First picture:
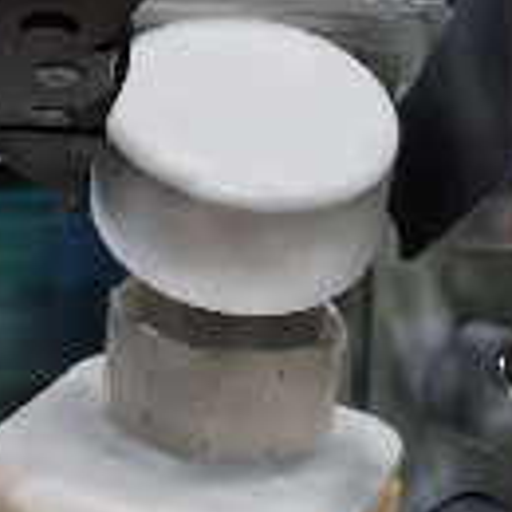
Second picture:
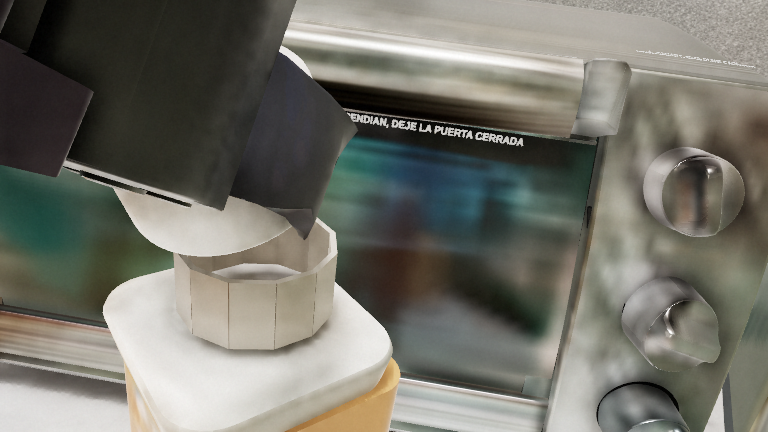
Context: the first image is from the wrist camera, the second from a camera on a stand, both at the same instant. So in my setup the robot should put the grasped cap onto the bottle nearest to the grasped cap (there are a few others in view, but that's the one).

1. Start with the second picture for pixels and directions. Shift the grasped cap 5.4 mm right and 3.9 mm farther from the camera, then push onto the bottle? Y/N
No. Tilt the grasped cap's top 17° right and 20° farther from the camera, pivoting on its leading end. Then make that move, and guide it straight on.
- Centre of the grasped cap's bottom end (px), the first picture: [234, 213]
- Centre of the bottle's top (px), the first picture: [229, 308]
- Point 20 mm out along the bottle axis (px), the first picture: [243, 183]
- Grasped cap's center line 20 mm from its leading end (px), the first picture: [253, 104]
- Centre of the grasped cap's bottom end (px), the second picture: [233, 178]
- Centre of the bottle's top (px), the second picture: [257, 239]
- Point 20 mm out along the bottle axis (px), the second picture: [259, 159]
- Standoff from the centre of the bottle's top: 17.1 mm
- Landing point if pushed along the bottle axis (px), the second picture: [233, 248]
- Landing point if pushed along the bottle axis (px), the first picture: [222, 322]
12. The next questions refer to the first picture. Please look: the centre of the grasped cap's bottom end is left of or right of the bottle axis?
Left
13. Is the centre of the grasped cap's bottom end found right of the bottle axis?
No
